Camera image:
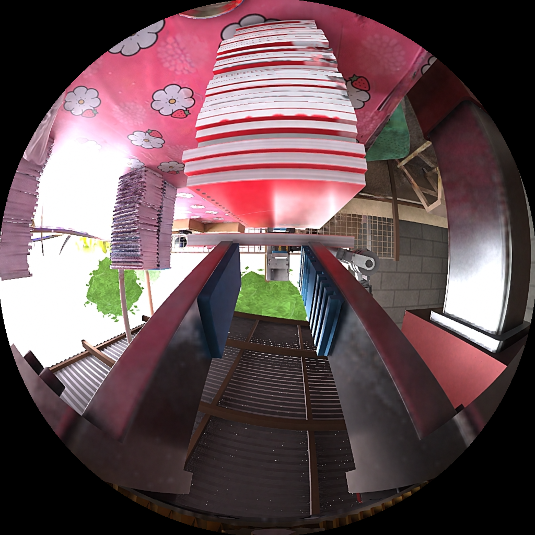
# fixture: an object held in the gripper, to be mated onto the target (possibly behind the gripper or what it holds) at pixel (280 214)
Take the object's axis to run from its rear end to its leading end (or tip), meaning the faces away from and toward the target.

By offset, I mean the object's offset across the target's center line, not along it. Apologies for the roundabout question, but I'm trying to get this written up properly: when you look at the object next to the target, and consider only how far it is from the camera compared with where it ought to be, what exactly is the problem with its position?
It's too far from the camera
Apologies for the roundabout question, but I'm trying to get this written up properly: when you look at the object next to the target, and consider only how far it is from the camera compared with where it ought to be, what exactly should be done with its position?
Move it closer to the camera
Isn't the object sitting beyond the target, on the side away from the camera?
Yes
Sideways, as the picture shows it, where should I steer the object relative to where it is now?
Further right
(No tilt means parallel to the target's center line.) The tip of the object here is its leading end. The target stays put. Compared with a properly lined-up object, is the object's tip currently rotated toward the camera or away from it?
The tip is rotated 6° toward the camera.
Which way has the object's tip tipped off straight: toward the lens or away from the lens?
Toward the lens, by 6°.
